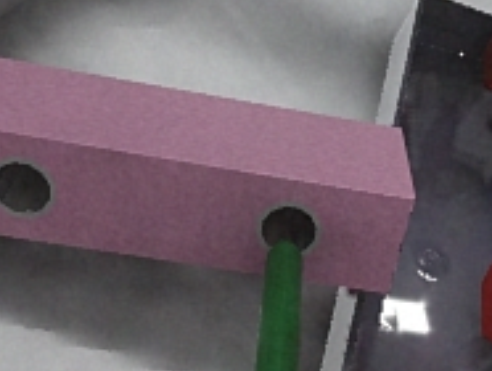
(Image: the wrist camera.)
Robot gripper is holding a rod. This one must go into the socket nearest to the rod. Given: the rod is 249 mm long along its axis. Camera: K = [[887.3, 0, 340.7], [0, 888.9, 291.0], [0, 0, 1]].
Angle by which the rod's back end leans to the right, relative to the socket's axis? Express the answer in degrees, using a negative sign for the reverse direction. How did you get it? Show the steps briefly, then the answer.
Leading end at (285, 243)
30 mm back along its center line: (280, 312)
If it were straight, that would be at (282, 314)
The difference has a component of 1.7 px to the left
At about 4.51 px/mm, that's 1.7 / 4.51 = 0.4 mm
Its back end leans asin(0.4 / 30) = 1° that way, so its leading end points to the right
Answer: -1
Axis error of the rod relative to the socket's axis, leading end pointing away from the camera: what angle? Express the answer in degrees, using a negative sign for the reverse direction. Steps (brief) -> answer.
If it were straight, the rod would be seen about 31° from end-on
It's seen about 30° from end-on
Its back end leans 31 - 30 = 1° nearer to the camera, so its leading end points further from the camera
Answer: +1
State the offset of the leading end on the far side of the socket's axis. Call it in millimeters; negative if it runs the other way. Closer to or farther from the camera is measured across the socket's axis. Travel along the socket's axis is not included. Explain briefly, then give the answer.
Leading end at (285, 243), socket at (288, 230)
Gap along the axis ≈ 1.4 mm
Pushed straight in, it lands at (285, 241)
Its miss has a component of 10.5 px further from the camera
Scale that way ≈ 3.45 px/mm
Offset = 10.5 / 3.45 = 3.0 mm
Answer: +3.0
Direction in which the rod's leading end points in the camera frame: [-0.02, -0.55, 0.84]
